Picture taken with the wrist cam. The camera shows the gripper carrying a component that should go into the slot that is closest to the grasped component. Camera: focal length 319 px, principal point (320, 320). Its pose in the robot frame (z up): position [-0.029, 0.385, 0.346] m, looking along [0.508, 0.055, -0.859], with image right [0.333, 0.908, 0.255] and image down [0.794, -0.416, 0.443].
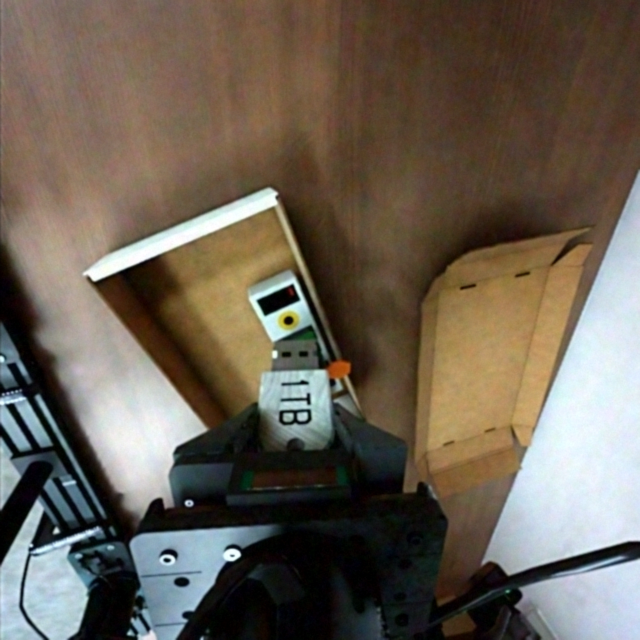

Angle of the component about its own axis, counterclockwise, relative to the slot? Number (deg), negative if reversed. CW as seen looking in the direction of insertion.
-20
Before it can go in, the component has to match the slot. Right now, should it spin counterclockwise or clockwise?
counterclockwise
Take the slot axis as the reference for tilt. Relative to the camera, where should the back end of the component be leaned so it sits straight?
Toward the camera
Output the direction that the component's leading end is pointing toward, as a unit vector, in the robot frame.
[-0.09, 0.23, -0.97]
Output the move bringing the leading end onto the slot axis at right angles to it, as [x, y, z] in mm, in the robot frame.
[0.0, 0.3, 0.0]
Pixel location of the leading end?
(295, 345)
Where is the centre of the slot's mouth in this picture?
(278, 300)
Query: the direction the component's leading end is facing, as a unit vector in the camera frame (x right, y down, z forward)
[-0.07, -0.59, 0.80]
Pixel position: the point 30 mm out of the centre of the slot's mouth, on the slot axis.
(283, 312)
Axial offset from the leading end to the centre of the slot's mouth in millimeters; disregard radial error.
Unclear from this far: probably 81 to 117 mm. A closer look would settle it.
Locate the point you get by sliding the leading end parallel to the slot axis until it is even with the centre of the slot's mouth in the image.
(278, 300)
